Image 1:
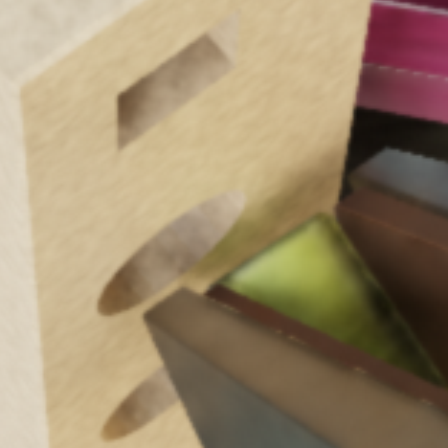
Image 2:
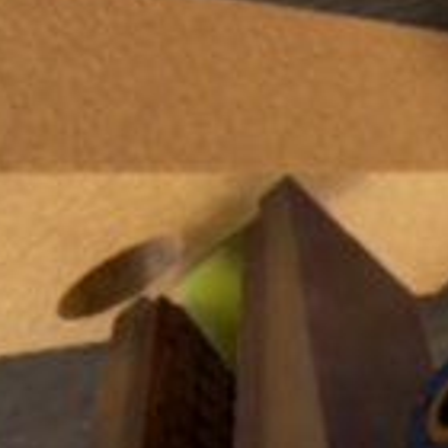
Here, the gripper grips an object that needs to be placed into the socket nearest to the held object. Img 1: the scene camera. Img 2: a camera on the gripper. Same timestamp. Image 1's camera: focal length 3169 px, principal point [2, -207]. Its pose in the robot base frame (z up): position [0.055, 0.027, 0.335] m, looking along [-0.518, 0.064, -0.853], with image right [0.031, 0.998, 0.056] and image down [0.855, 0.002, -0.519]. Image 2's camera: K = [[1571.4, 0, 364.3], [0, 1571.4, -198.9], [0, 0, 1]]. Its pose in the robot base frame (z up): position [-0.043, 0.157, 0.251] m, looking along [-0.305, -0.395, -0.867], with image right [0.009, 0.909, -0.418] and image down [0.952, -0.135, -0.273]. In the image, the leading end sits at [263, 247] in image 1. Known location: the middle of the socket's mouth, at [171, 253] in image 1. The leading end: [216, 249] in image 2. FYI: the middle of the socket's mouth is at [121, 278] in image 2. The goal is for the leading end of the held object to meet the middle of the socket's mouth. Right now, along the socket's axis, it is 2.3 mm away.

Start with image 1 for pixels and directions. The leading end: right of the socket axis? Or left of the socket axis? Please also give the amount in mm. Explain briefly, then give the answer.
Leading end at [263, 247], socket at [171, 253]
Gap along the axis ≈ 2.3 mm
Pushed straight in, it lands at [246, 227]
Its miss has a component of 74.0 px right
Scale that way ≈ 12.15 px/mm
Offset = 74.0 / 12.15 = 6.1 mm
Answer: Right, 6.1 mm
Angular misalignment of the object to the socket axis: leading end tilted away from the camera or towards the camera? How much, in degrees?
Towards, 15°
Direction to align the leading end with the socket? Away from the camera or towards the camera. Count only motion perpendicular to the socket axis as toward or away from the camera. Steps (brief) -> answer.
Image 1: leading end at [263, 247], socket at [171, 253]
Image 2: leading end at [216, 249], socket at [121, 278]
Let g be the gap along the axis, d the offset away from image 1's camera, and s the offset to the right in image 1
s ≈ 6.1 mm
In image 1 it looks 4.4 mm out along the axis: 0.97 g + 0.25 d = 4.4
In image 2 it looks 10.7 mm across the axis (right is positive): 0.74 d + 0.68 s = 10.7
Solving: g = 2.3 mm, d = 8.9 mm
Answer: Towards
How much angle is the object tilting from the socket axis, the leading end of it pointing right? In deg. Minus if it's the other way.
5
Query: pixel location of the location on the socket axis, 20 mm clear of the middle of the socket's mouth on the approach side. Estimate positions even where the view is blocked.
[328, 446]
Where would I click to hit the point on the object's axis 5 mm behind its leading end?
[297, 298]
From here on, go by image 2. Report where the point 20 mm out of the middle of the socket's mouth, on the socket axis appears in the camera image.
[207, 440]
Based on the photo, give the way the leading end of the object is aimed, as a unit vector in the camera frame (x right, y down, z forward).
[-0.61, -0.76, 0.22]
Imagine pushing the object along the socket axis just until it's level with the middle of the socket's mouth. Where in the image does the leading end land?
[206, 232]
